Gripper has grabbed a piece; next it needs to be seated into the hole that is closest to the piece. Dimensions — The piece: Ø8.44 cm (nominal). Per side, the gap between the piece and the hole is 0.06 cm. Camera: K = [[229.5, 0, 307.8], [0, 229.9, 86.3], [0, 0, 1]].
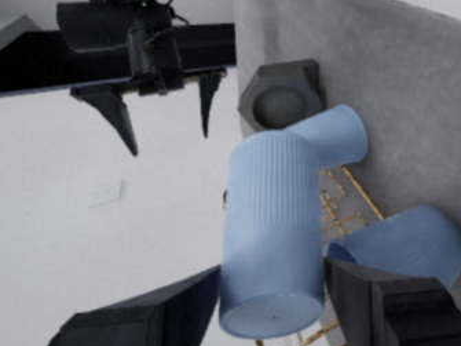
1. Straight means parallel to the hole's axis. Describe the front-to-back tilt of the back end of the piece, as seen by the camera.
Leaning toward the camera

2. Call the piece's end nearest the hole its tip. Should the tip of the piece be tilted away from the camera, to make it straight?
No

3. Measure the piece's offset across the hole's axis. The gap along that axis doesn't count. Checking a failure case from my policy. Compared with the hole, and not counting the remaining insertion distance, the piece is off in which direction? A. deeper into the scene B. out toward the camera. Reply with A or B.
B
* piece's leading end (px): (274,165)
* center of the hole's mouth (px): (280,110)

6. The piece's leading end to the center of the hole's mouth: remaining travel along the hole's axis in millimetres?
Unclear at this size: roughly 114 to 151 mm. A closer look would settle it.
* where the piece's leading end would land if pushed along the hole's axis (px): (276,90)
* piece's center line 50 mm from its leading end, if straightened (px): (273,218)
